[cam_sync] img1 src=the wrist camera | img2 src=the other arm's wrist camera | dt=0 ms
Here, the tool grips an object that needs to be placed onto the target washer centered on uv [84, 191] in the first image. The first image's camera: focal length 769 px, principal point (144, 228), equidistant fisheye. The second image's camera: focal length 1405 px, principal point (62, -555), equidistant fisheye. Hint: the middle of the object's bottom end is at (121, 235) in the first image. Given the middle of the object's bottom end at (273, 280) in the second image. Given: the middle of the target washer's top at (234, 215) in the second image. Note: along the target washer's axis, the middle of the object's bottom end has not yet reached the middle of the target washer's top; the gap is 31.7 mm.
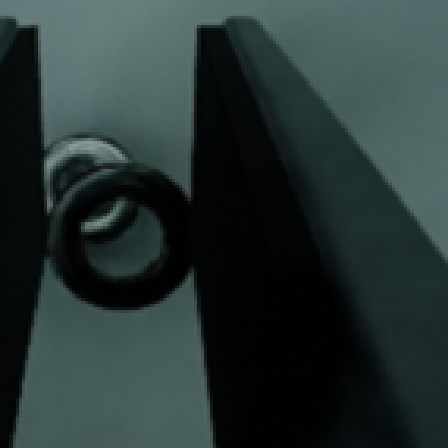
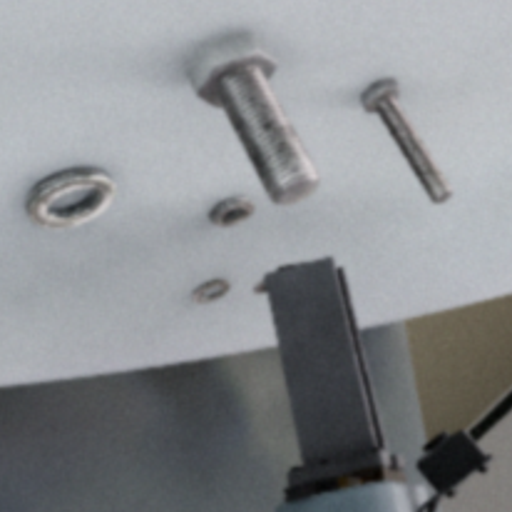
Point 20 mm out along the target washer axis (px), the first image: (52, 218)
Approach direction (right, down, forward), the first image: [0.17, -0.25, 0.95]
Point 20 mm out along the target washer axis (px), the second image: (252, 250)
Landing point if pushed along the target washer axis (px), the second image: (245, 224)
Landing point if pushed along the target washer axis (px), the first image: (158, 187)
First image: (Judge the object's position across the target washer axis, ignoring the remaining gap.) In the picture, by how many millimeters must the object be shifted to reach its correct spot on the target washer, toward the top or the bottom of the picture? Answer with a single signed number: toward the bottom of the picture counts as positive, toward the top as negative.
+1.0 mm
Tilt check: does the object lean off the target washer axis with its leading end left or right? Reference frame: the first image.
Left
